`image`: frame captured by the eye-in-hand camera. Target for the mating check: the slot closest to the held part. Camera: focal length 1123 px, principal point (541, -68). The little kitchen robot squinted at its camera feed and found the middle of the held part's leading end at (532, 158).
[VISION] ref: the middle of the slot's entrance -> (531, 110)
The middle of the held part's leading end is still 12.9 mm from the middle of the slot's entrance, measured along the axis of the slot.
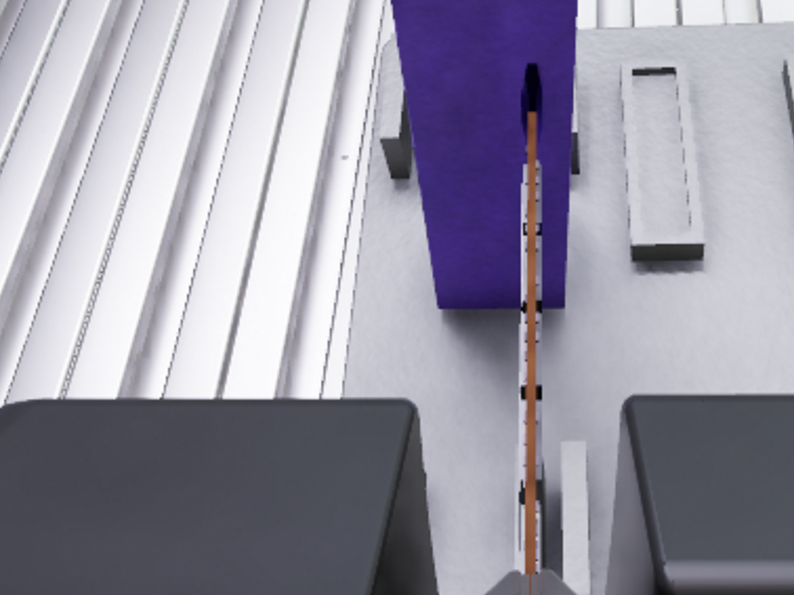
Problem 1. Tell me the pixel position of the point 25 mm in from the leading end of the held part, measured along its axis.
(532, 289)
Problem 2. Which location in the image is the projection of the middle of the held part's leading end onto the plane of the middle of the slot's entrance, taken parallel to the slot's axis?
(532, 99)
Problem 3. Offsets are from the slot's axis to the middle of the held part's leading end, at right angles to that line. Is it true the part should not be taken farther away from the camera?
No
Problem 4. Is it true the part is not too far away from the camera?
Yes
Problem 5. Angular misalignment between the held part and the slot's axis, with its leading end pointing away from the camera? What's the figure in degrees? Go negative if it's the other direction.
0
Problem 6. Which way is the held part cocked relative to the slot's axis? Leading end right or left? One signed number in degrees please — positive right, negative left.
0
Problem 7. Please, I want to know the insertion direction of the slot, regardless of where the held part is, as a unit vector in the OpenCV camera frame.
[0.00, -0.74, 0.67]
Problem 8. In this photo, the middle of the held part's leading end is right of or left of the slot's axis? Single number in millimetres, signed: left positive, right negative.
-0.2
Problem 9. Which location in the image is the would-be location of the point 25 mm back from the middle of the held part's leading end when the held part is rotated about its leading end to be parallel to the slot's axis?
(532, 289)
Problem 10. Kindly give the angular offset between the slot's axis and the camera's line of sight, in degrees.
57
